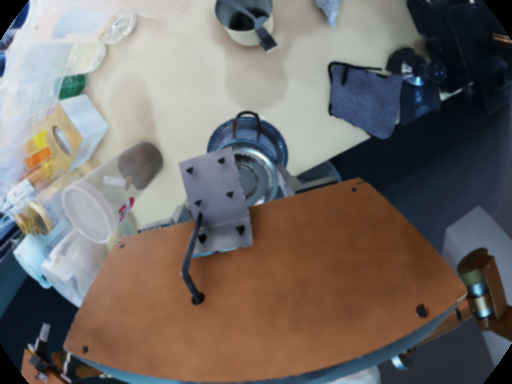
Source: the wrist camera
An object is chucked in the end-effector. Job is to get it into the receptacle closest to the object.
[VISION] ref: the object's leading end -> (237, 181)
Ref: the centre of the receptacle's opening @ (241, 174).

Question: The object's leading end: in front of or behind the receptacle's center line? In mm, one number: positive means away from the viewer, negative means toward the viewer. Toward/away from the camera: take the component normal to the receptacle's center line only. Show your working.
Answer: Leading end at (237, 181), receptacle at (241, 174)
Gap along the axis ≈ 7.8 mm
Pushed straight in, it lands at (238, 177)
Its miss has a component of 4.1 px away from the viewer
Scale that way ≈ 0.93 px/mm
Offset = 4.1 / 0.93 = 4.4 mm
Final answer: 4.4
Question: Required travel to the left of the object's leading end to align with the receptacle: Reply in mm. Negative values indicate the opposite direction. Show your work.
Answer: Leading end at (237, 181), receptacle at (241, 174)
Gap along the axis ≈ 7.8 mm
Pushed straight in, it lands at (238, 177)
Its miss has a component of 2.1 px to the left
Scale that way ≈ 1.05 px/mm
Offset = 2.1 / 1.05 = 2.0 mm
Final answer: -2.0
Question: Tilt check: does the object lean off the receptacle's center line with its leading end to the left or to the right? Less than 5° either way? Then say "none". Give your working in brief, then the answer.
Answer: Leading end at (237, 181)
10 mm back along its center line: (237, 186)
If it were straight, that would be at (236, 187)
The difference has a component of 1.3 px to the right
At about 1.13 px/mm, that's 1.3 / 1.13 = 1.2 mm
Its tail end leans asin(1.2 / 10) = 7° that way, so its leading end points to the left
Final answer: left
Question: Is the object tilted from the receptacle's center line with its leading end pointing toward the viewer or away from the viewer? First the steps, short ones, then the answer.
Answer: Leading end at (237, 181)
10 mm back along its center line: (237, 186)
If it were straight, that would be at (236, 187)
The difference has a component of 0.6 px toward the viewer
At about 0.97 px/mm, that's 0.6 / 0.97 = 0.6 mm
Its tail end leans asin(0.6 / 10) = 3° that way, so its leading end points away from the viewer
Final answer: away
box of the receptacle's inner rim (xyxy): [209, 141, 276, 202]
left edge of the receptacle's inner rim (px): (209, 165)
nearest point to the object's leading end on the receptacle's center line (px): (240, 178)
